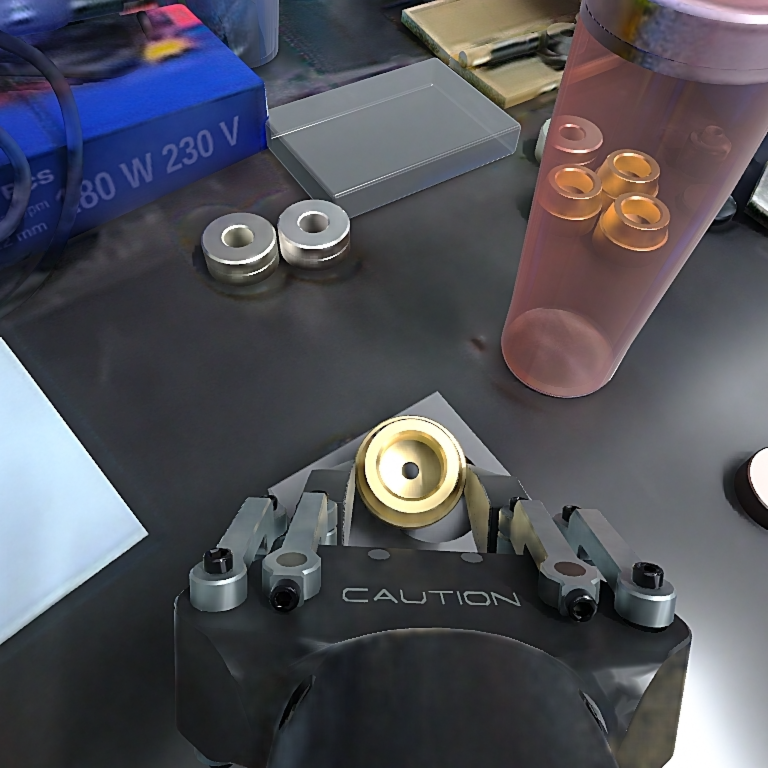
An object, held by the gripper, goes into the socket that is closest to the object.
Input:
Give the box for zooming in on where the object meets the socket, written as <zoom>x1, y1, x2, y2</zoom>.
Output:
<zoom>270, 370, 510, 610</zoom>
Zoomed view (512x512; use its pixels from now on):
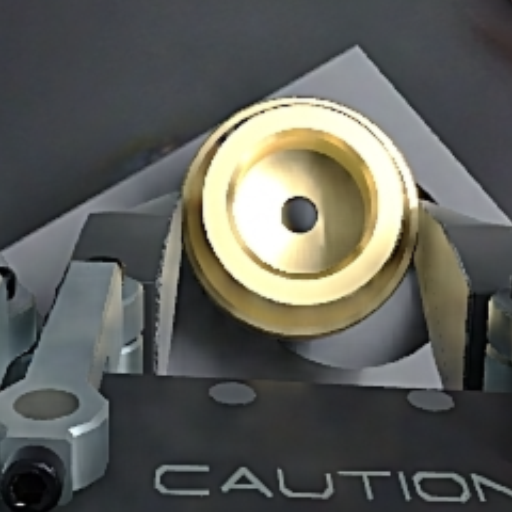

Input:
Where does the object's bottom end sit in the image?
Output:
[295, 225]

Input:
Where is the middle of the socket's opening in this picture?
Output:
[348, 258]

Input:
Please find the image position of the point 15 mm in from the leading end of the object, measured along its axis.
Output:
[299, 213]

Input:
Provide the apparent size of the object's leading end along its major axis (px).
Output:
229

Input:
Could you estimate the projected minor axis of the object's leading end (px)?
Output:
224

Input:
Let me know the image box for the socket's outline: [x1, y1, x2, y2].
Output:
[236, 158, 462, 367]

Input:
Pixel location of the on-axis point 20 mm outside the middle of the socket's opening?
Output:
[360, 209]

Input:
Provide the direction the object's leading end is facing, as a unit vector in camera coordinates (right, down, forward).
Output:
[0.00, 0.27, 0.96]

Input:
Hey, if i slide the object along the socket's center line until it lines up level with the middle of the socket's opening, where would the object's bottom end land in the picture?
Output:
[292, 247]

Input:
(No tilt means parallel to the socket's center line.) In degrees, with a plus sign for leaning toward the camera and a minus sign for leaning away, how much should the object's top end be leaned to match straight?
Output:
-18°
